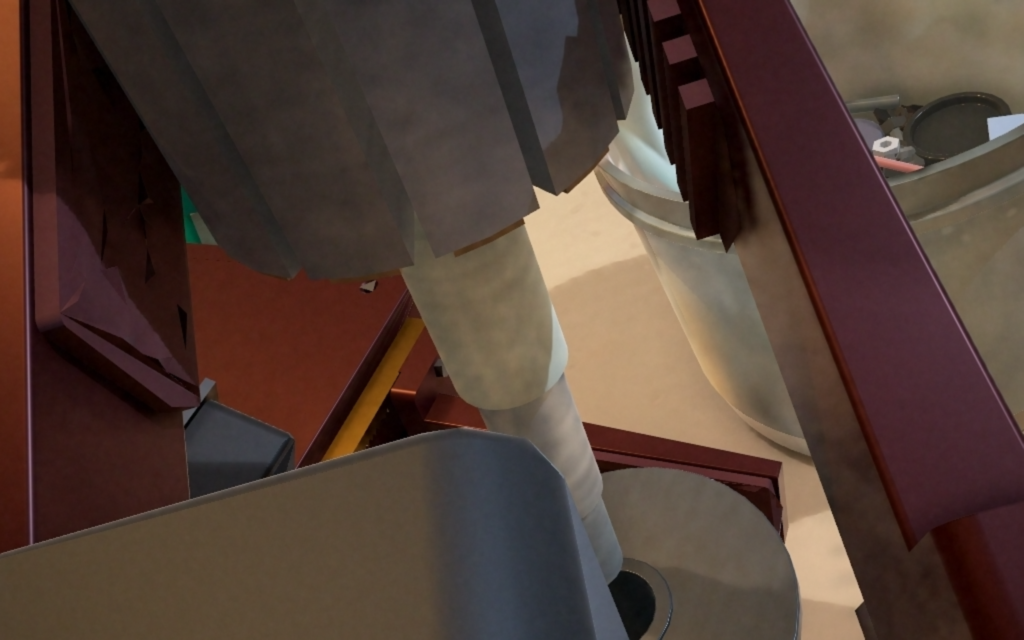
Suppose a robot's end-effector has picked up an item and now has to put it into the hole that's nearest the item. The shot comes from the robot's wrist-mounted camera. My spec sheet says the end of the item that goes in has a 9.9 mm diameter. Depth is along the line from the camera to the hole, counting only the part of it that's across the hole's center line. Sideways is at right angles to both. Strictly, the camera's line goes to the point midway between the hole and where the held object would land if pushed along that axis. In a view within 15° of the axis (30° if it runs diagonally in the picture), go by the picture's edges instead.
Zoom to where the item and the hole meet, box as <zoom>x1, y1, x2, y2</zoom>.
<zoom>470, 440, 670, 640</zoom>
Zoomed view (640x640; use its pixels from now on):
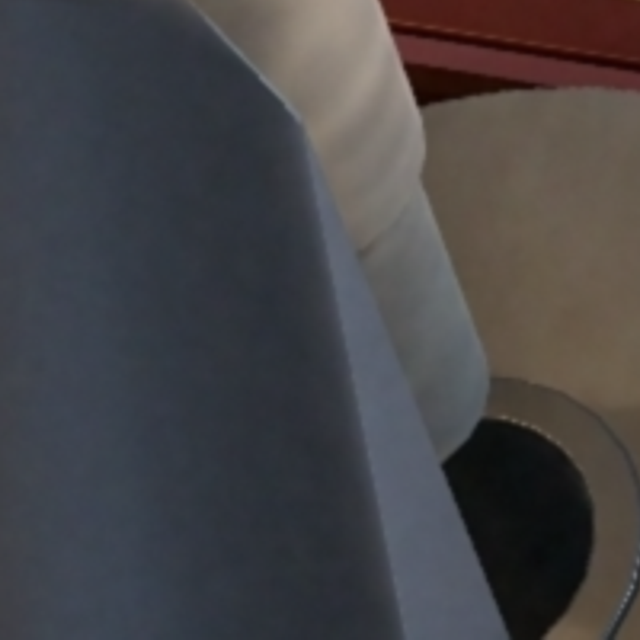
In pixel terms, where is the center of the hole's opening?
(449,545)
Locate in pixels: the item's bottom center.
(391,402)
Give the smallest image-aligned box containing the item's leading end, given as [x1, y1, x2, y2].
[291, 315, 494, 494]
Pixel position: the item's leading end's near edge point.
(436,480)
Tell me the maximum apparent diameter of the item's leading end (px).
205
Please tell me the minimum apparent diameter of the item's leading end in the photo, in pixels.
171
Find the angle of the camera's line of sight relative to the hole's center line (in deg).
37
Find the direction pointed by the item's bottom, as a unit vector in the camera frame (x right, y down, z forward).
[0.28, 0.72, 0.64]
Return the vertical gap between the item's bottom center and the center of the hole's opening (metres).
0.0025
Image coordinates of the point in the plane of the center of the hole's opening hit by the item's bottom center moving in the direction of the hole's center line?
(409,432)
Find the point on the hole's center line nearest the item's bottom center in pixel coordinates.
(432,516)
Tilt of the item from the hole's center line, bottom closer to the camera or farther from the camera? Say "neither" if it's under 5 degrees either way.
neither
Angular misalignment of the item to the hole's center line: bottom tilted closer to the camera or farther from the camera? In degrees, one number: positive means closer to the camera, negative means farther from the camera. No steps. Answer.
-4
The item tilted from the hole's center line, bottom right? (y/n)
no
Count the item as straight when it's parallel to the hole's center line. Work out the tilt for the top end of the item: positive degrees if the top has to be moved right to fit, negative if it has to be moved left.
-5°
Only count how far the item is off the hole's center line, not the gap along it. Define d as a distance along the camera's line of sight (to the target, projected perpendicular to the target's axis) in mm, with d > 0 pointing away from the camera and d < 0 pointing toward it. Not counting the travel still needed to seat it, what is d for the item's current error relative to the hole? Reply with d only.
6.9
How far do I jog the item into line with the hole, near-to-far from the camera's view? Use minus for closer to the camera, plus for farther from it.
-6.9 mm
